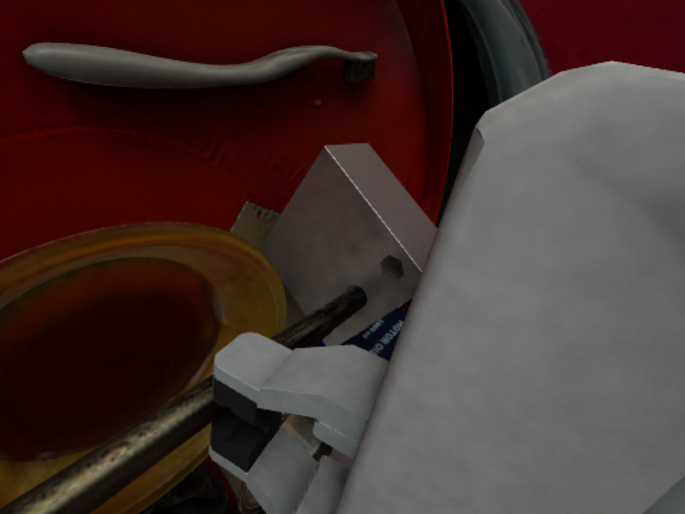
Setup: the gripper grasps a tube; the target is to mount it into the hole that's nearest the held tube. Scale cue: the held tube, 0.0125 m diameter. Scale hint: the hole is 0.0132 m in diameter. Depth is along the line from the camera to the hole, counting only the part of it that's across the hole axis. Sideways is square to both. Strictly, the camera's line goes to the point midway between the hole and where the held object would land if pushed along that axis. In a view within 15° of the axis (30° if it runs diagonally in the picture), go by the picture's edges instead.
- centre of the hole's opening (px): (356, 296)
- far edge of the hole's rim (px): (349, 301)
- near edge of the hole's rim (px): (364, 291)
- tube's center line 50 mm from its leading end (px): (283, 348)
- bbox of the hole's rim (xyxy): [346, 284, 366, 307]
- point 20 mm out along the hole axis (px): (331, 312)
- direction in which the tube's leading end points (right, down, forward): [0.63, -0.32, 0.71]
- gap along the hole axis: 2.7 mm
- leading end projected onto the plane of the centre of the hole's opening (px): (361, 294)
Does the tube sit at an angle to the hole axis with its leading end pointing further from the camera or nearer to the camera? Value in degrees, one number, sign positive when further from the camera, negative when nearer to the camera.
-1
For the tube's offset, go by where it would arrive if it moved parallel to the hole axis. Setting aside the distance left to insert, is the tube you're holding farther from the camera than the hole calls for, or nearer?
Nearer
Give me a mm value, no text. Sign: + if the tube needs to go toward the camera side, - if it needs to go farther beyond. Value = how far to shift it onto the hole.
-3.9
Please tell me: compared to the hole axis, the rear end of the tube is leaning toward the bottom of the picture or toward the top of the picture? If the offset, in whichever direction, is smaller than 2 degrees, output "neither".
neither
